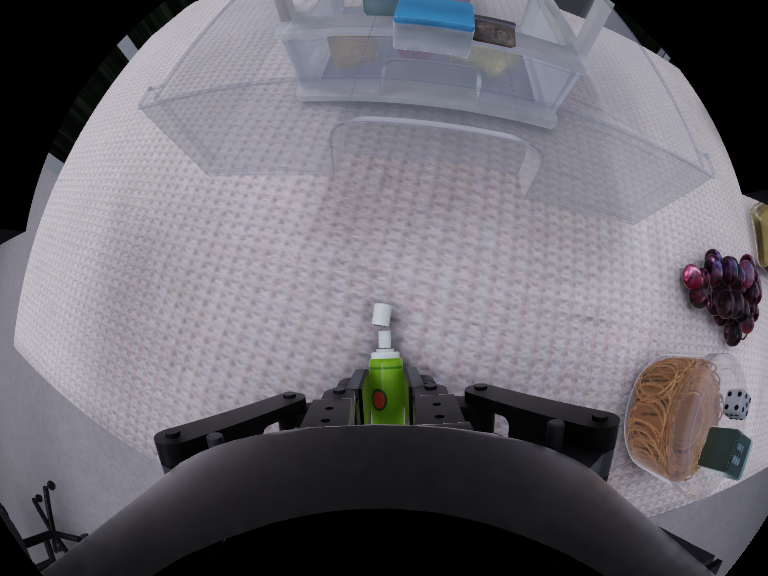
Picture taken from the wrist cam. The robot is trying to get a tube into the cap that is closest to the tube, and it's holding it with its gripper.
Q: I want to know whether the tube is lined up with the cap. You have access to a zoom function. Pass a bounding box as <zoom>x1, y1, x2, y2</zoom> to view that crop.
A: <zoom>340, 290, 440, 390</zoom>
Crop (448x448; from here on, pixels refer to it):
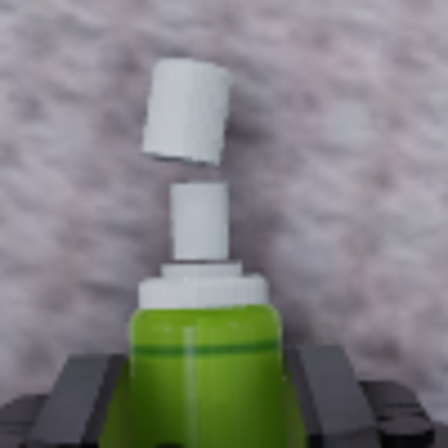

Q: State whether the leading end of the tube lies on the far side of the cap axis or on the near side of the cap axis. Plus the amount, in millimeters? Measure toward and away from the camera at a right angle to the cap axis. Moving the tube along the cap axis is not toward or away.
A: Hard to tell from this view: probably between 12.0 mm to the near side and 14.0 mm to the far side. I'd look again from closer, or from another side.

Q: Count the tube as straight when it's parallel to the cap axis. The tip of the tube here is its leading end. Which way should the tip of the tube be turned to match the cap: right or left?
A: Right

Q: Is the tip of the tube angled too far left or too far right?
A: Too far left

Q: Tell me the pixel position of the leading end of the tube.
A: (198, 184)

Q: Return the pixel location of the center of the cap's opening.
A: (180, 160)

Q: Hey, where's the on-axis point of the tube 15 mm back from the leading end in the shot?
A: (204, 312)

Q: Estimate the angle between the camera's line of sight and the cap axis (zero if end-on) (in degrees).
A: 85.0

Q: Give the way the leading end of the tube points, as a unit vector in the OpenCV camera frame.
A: [-0.04, -0.98, 0.19]

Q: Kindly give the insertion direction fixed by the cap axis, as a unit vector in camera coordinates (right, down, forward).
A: [0.14, -0.97, 0.21]

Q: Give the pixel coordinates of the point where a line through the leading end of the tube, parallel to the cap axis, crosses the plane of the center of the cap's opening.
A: (201, 163)

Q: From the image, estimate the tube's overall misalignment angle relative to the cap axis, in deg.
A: 10.7
